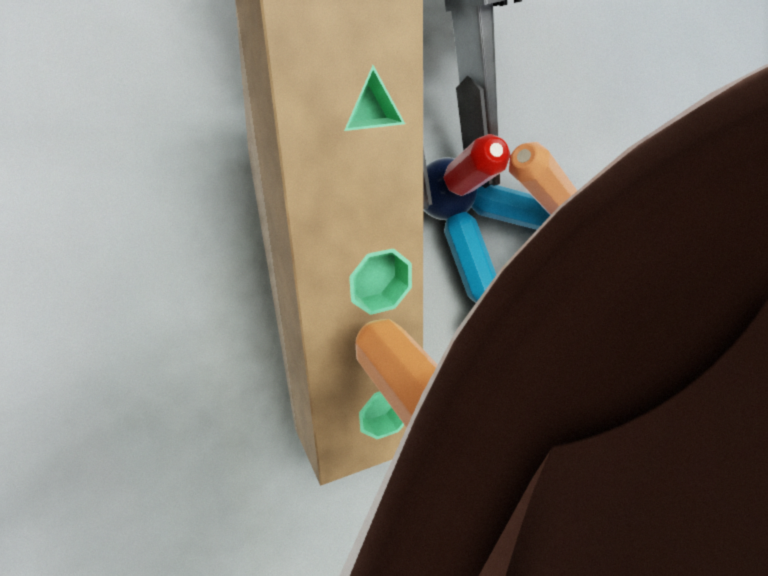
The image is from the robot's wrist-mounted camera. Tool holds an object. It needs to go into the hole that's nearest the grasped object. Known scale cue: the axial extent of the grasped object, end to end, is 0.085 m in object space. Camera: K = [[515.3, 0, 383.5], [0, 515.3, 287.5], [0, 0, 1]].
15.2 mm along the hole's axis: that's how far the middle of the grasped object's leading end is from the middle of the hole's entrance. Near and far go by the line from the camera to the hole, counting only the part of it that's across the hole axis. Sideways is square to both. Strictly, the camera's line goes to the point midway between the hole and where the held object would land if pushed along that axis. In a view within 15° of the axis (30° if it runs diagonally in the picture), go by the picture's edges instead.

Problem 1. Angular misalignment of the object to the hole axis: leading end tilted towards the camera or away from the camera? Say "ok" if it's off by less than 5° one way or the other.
ok
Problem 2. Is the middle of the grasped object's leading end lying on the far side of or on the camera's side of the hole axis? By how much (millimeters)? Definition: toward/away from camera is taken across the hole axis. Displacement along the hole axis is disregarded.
Far side, 3 mm
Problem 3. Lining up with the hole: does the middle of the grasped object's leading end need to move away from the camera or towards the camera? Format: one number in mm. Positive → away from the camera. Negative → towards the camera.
-3
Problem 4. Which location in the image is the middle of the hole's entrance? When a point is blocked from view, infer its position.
(381, 282)
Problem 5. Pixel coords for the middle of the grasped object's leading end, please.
(372, 334)
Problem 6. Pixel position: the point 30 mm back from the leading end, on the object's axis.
(413, 383)
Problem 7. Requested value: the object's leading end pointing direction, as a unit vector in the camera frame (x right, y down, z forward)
[-0.42, -0.40, 0.82]
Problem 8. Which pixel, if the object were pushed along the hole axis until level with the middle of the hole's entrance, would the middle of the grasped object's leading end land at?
(356, 315)
